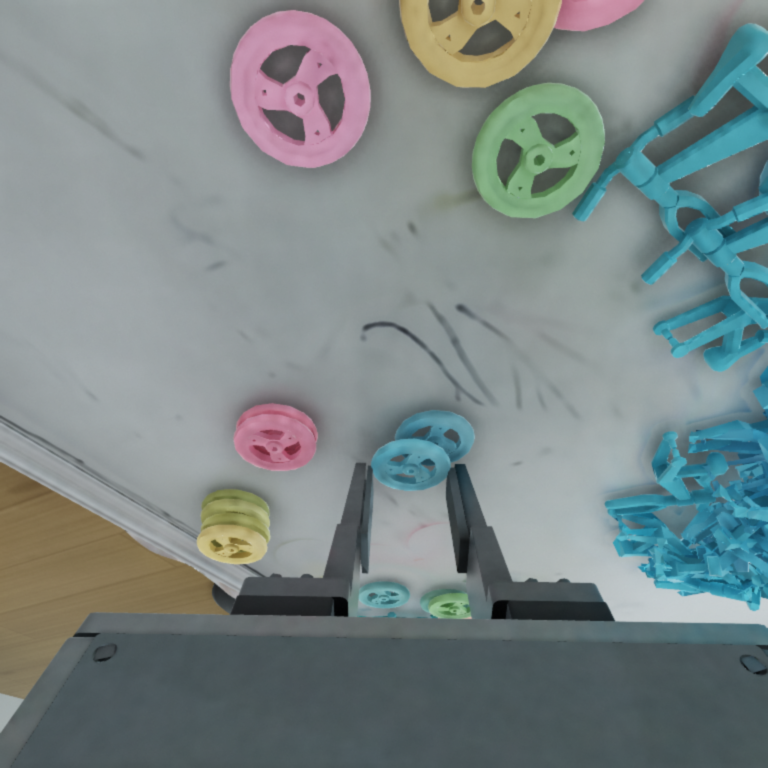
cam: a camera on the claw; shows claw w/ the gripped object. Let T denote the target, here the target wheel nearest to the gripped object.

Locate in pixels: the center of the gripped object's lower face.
(410, 460)
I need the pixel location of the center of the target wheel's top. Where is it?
(434, 444)
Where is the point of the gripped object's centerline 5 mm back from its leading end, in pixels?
(410, 471)
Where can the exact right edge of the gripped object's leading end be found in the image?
(449, 459)
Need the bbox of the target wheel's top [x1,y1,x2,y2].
[395, 418, 473, 467]
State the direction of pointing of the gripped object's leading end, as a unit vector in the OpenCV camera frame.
[0.03, -0.71, 0.70]
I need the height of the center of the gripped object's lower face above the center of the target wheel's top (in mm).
2.1
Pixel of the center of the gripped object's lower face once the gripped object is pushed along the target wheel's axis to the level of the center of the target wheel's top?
(410, 456)
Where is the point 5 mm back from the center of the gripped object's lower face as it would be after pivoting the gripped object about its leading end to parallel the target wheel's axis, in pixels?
(411, 471)
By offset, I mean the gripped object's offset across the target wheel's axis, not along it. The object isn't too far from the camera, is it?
Yes, it is.
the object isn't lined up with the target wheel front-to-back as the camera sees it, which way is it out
back, away from the camera
